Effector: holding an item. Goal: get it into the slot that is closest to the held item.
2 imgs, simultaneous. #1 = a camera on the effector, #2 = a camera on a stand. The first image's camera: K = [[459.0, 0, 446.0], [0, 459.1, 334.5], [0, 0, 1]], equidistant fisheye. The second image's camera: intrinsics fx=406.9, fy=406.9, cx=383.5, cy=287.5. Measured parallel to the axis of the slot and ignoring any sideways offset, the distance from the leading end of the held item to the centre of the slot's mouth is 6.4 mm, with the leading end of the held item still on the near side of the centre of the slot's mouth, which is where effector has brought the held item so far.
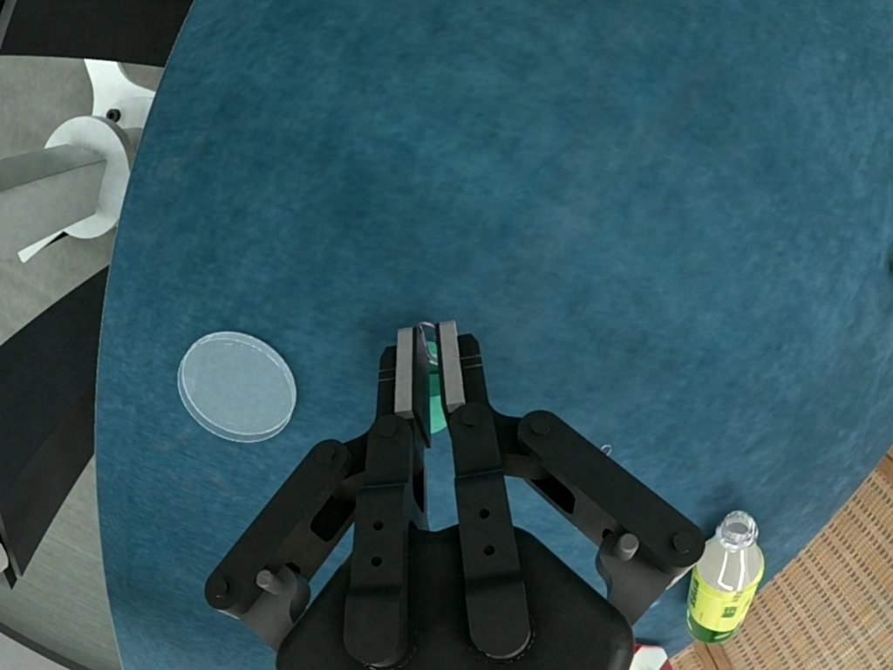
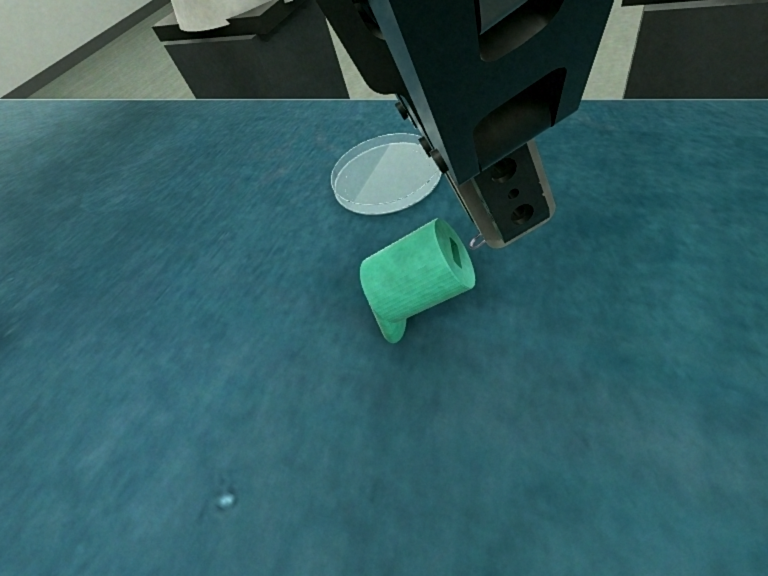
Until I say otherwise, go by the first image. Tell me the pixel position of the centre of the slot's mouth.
(427, 368)
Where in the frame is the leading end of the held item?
(438, 364)
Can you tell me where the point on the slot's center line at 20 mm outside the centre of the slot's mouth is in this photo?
(430, 338)
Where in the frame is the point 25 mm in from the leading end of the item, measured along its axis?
(426, 328)
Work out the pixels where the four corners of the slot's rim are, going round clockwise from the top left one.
(411, 362), (442, 362), (443, 373), (412, 374)
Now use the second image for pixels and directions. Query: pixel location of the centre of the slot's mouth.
(455, 252)
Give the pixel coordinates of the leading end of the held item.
(469, 247)
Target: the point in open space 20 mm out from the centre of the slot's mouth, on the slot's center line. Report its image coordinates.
(508, 225)
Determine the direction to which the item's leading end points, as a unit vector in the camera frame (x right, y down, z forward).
[-0.72, 0.60, 0.35]
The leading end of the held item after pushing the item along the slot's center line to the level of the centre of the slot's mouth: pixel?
(453, 256)
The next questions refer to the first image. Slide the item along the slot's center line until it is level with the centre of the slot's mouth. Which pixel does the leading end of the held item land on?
(437, 373)
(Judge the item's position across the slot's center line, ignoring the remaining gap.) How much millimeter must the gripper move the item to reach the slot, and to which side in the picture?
4.1 mm to the left
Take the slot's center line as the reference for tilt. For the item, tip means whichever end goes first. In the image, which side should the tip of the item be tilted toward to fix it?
Left
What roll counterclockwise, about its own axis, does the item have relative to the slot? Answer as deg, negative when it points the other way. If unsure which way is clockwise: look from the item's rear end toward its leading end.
-21
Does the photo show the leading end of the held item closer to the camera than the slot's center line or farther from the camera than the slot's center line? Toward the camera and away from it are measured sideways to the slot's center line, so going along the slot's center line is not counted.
closer
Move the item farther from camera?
Yes
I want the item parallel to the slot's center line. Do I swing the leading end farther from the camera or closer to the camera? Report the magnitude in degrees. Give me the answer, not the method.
closer, 5 degrees
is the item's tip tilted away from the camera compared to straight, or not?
yes
